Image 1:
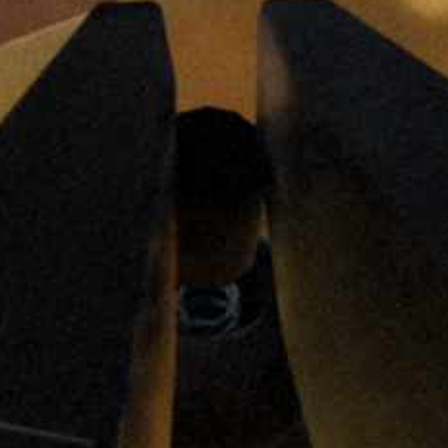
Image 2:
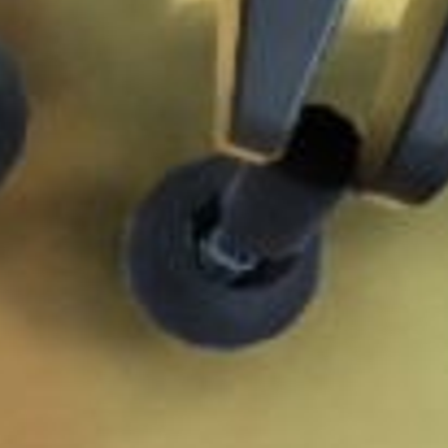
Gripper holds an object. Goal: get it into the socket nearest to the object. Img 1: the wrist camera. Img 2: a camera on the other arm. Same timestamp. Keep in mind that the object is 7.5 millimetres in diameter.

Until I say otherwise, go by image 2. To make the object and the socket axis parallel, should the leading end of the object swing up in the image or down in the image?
Up
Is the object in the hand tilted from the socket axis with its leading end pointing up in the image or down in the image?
Down
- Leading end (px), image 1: (202,243)
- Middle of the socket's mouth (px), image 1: (207,284)
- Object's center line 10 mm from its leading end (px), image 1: (208,173)
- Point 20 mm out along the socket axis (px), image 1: (195,95)
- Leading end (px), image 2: (265,218)
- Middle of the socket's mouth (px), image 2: (244,235)
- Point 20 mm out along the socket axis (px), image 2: (322,176)
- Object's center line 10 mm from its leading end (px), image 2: (303,162)
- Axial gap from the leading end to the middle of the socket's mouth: 5.2 mm
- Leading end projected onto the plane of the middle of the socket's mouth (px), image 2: (247,232)
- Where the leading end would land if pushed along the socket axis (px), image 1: (205,289)
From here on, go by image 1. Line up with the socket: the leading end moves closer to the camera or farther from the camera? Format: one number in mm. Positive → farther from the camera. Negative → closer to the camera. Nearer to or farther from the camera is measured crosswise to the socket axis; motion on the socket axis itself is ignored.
0.4
